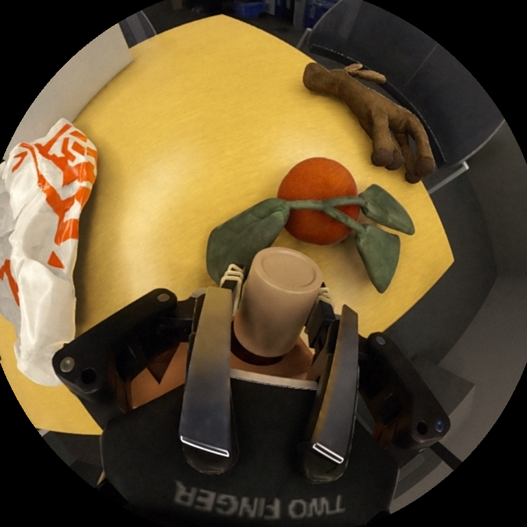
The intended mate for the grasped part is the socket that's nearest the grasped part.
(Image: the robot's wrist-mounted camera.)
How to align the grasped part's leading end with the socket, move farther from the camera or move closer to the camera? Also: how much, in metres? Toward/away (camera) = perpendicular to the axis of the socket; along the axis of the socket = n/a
Closer, 0.0050 m
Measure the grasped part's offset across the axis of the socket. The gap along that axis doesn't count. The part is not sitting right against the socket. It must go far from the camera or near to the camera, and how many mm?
Near to the camera, by 5.0 mm.
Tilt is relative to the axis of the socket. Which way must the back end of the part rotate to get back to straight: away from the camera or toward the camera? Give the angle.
Away from the camera, 9.3°
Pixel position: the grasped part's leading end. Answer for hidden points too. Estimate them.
[266, 327]
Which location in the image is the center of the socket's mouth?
[258, 338]
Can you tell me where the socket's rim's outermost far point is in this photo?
[265, 317]
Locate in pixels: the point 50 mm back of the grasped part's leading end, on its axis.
[287, 272]
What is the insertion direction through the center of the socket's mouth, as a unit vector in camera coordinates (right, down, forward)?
[-0.22, 0.87, 0.45]
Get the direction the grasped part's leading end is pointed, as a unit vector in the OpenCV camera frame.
[-0.20, 0.79, 0.59]
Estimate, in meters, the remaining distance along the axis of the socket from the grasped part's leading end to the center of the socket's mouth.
0.0075 m
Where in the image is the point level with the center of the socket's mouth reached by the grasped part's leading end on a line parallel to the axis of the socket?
[264, 334]
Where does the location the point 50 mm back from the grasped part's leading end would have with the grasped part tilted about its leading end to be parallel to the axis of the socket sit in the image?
[288, 264]
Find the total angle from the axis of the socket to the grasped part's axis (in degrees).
9.3 deg
